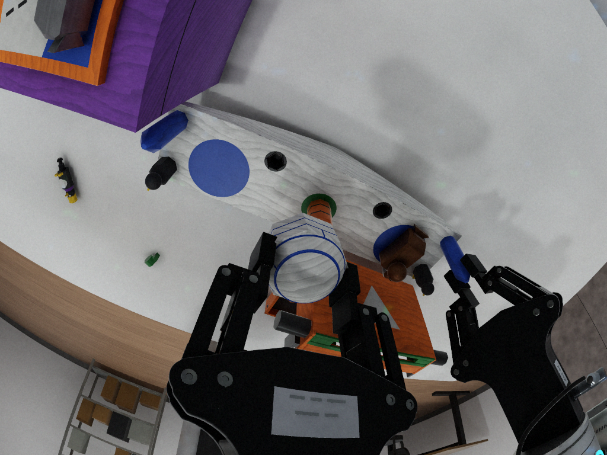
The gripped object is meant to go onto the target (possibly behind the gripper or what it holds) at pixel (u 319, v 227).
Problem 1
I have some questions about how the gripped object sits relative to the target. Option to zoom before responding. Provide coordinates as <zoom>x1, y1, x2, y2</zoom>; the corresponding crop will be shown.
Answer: <zoom>180, 130, 380, 330</zoom>
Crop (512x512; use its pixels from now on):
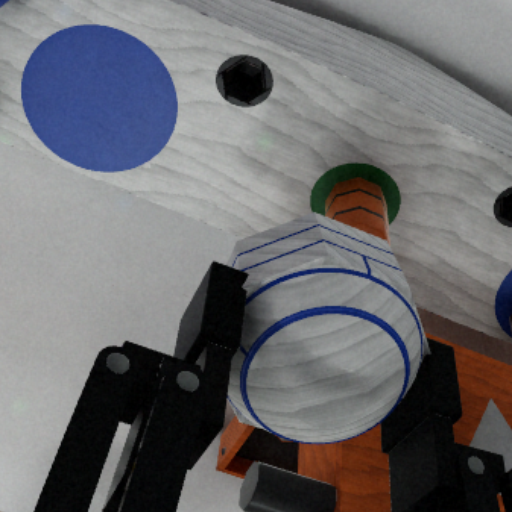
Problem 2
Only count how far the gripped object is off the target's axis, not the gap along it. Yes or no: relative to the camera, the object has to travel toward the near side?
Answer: No
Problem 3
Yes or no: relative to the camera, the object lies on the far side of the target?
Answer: No
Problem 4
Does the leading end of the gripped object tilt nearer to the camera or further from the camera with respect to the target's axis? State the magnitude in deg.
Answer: 12° further
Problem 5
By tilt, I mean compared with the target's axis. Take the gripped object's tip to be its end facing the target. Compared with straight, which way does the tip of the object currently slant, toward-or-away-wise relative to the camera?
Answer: Away from the camera
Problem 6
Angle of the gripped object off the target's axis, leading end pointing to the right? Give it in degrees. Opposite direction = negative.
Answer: -9
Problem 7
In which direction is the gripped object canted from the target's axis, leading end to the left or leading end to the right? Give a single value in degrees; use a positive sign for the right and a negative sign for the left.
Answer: -9
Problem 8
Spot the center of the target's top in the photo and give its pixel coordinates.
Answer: (357, 249)
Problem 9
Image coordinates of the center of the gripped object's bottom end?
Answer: (308, 305)
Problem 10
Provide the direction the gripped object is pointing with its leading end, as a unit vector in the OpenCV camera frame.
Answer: [-0.12, -0.44, 0.89]
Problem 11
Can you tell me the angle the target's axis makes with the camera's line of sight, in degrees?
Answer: 38
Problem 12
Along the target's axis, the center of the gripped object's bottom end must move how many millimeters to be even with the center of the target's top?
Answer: 29.9 mm
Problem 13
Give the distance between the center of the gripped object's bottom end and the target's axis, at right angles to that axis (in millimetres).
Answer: 13.5
